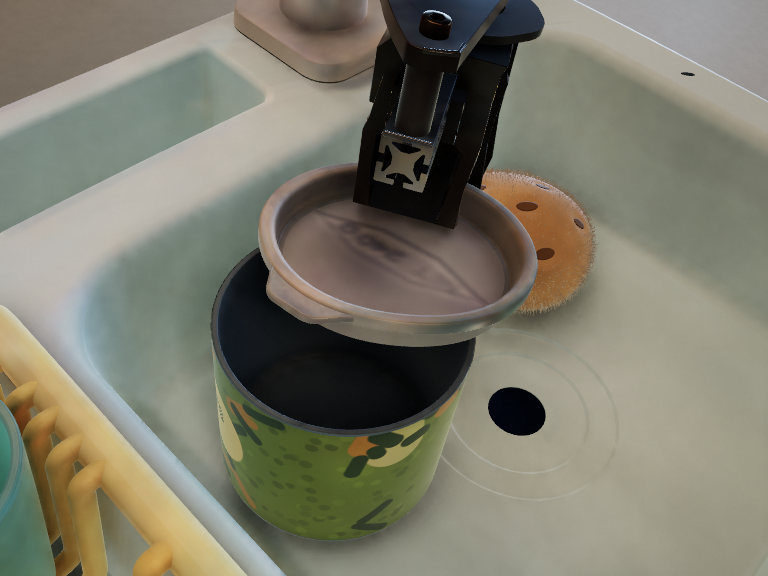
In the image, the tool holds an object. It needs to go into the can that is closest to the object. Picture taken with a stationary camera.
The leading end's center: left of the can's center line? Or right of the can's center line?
Right

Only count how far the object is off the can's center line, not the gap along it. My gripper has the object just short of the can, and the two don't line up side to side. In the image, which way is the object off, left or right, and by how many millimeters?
Right, 9.3 mm

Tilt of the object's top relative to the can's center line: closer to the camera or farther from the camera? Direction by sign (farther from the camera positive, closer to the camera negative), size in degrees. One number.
11

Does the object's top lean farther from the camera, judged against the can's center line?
Yes

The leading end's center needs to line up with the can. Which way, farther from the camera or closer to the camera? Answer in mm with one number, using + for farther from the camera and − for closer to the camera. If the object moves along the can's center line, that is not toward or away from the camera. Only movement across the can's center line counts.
-10.2

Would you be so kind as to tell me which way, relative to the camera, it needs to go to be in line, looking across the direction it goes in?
Toward the camera
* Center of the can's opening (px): (345, 319)
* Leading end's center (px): (393, 264)
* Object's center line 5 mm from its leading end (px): (396, 247)
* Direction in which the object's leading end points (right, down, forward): [-0.16, 0.78, 0.61]
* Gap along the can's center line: 10.4 mm
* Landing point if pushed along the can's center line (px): (388, 293)
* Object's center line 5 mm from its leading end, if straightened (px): (395, 250)
